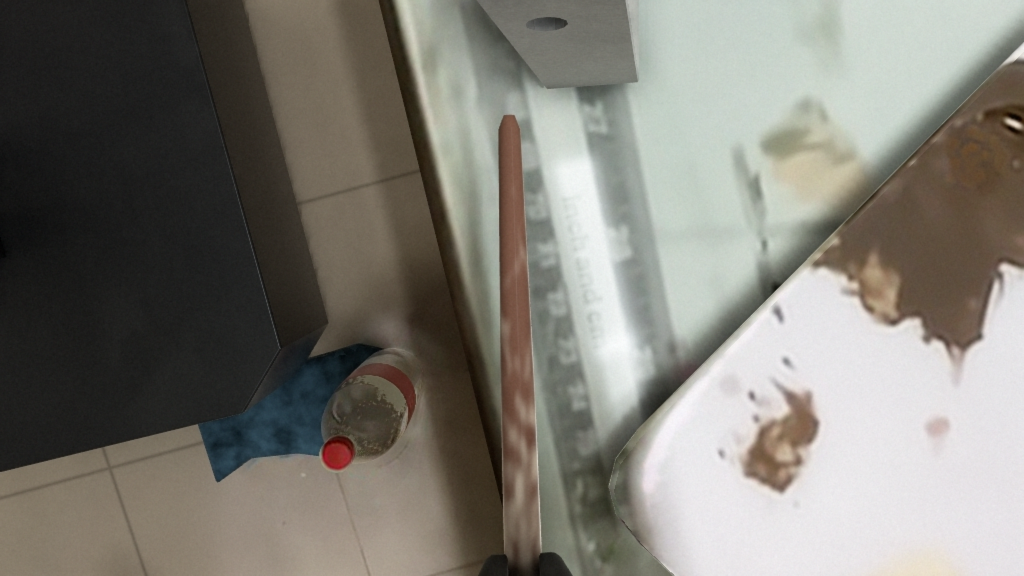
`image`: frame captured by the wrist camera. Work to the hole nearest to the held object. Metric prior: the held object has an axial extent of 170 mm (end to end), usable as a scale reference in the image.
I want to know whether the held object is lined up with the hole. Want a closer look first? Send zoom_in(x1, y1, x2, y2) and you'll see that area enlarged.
zoom_in(300, 0, 660, 360)
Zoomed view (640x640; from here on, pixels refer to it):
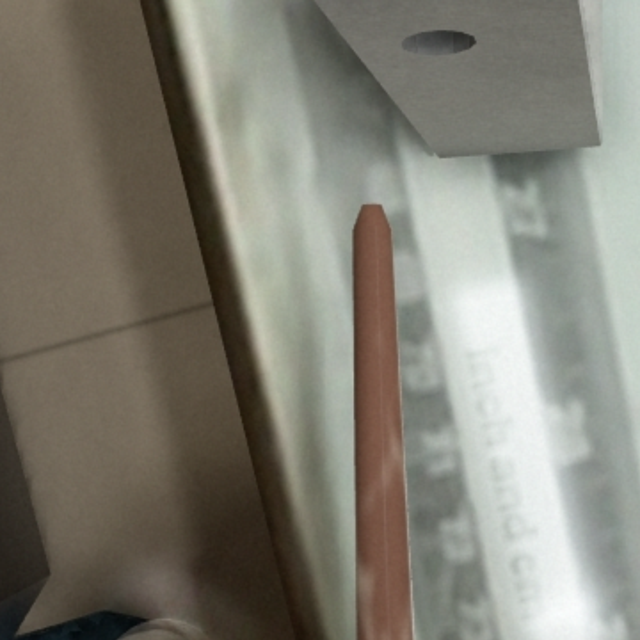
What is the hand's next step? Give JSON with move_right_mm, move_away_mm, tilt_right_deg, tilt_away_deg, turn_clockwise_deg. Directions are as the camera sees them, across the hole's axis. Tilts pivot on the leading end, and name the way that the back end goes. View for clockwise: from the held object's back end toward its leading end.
{"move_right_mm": 5.5, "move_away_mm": -0.7, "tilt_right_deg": 0, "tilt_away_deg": -5, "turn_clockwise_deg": 0}
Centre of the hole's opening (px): (438, 43)
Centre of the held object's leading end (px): (371, 204)
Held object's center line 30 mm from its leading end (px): (383, 573)
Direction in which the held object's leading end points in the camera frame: [-0.03, -0.99, -0.17]
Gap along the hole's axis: 12.0 mm
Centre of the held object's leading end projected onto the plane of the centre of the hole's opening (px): (367, 48)
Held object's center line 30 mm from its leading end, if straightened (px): (379, 579)
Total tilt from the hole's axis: 5°
